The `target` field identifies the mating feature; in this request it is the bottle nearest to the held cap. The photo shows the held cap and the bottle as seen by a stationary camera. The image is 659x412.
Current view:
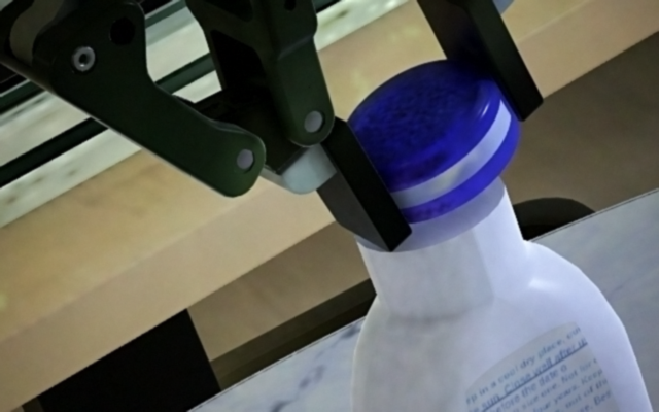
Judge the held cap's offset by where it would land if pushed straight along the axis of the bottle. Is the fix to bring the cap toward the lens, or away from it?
Toward the lens, 3.1 mm.
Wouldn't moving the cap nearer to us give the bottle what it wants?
Yes
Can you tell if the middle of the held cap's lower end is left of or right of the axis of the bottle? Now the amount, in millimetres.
Right, 6.4 mm
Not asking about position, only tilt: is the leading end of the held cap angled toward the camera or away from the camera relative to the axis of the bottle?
Away
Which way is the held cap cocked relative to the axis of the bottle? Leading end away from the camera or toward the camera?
Away
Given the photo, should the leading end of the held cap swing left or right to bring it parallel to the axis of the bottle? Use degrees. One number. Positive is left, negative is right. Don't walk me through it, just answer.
11
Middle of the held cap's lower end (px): (441, 163)
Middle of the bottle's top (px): (428, 208)
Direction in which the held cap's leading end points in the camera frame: [0.47, 0.70, 0.53]
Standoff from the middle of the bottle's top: 8.2 mm
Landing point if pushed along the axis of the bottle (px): (452, 193)
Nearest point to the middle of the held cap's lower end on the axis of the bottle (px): (417, 178)
